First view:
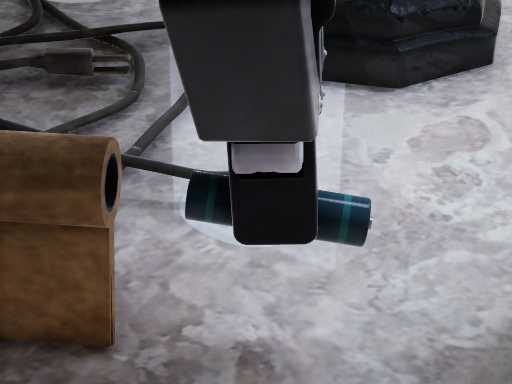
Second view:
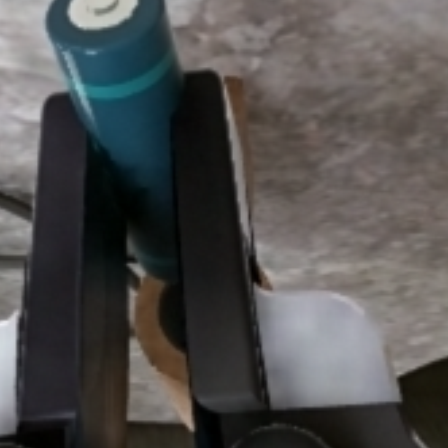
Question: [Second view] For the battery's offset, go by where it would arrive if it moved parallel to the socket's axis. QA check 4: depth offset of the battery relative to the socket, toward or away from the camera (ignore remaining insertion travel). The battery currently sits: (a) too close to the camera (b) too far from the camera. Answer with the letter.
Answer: b
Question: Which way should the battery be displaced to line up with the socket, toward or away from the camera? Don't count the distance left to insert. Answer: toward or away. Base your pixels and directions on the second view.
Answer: toward
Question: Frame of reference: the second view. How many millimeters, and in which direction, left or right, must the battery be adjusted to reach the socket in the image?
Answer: 0.7 mm, right
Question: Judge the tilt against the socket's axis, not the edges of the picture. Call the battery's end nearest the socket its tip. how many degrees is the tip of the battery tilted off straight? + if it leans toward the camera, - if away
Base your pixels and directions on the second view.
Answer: +7°
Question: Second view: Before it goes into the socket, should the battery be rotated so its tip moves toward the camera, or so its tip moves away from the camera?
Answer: It should be rotated so its tip moves away from the camera.
